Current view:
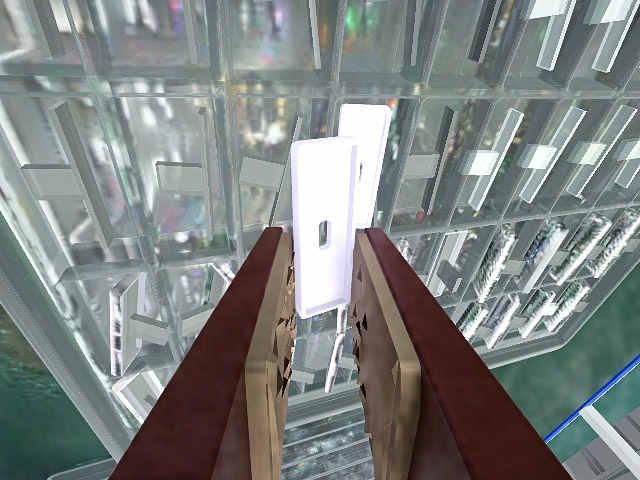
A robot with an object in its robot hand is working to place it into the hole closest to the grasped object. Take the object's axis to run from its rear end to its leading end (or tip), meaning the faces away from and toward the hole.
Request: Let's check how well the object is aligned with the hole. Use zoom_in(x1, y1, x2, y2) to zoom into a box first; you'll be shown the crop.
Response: zoom_in(140, 0, 510, 370)
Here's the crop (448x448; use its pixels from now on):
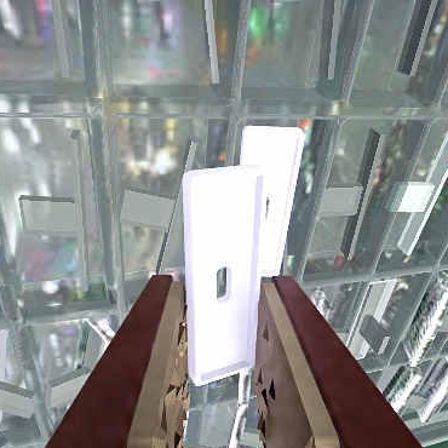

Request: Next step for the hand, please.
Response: Swing the object's rear end 11° left and 4° away from the camera, pivoting on its leading end. Shift the object 3.3 mm left. Then guide it straight in.

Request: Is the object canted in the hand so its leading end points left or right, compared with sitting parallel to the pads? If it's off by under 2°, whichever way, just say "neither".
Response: Left

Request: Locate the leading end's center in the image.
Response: (219, 280)

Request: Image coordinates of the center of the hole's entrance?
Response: (170, 223)

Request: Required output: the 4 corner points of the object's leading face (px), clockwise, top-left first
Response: (180, 170), (258, 162), (246, 358), (187, 377)

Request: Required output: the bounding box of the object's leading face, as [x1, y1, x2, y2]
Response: [180, 162, 258, 377]

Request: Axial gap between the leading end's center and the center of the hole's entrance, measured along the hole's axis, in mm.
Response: 24.1 mm

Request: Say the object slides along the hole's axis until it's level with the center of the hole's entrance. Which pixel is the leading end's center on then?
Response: (183, 212)

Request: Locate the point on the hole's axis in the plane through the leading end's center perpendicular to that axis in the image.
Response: (203, 294)

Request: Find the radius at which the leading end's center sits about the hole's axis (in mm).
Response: 3.4 mm
